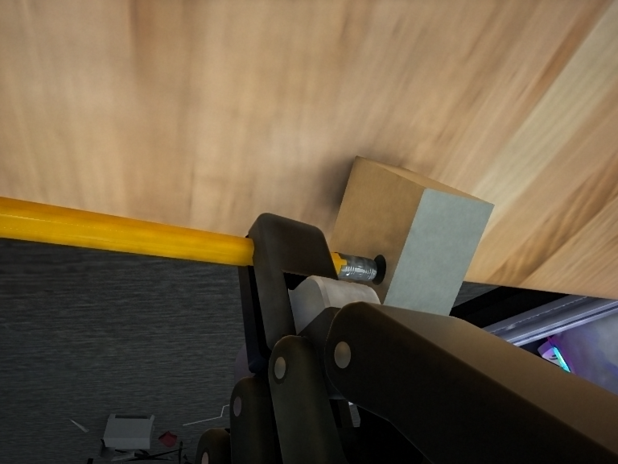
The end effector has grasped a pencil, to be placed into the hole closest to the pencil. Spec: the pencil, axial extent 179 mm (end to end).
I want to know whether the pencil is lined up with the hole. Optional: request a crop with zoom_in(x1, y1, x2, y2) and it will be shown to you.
zoom_in(290, 230, 390, 330)
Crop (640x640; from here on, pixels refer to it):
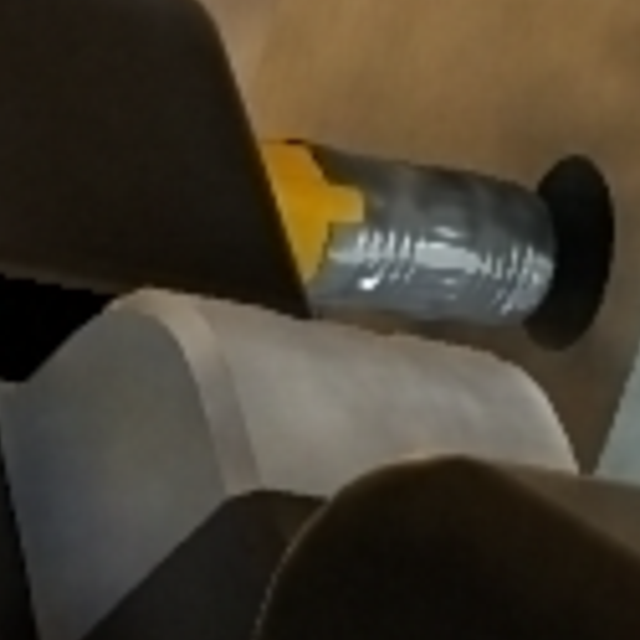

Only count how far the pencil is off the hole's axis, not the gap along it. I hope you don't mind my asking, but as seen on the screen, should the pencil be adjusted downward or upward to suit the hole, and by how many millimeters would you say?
Upward, 1 mm

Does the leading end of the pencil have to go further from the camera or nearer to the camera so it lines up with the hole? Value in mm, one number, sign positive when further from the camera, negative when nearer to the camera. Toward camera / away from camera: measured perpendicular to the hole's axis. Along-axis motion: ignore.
1

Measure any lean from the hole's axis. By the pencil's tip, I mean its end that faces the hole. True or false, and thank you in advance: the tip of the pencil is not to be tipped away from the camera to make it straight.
True

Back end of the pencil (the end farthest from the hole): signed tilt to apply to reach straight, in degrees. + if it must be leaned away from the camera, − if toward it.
19°

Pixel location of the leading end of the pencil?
(506, 254)

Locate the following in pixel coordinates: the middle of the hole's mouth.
(563, 252)

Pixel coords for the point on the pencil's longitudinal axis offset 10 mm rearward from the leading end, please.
(366, 234)

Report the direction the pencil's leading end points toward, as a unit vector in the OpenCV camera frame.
[0.80, 0.16, 0.58]

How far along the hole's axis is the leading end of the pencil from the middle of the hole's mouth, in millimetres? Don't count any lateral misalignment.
4 mm

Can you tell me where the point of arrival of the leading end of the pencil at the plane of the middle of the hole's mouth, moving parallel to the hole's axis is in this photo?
(566, 264)

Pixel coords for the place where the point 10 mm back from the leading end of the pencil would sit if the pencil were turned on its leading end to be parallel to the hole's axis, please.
(332, 225)

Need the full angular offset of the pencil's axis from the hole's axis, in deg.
19 deg
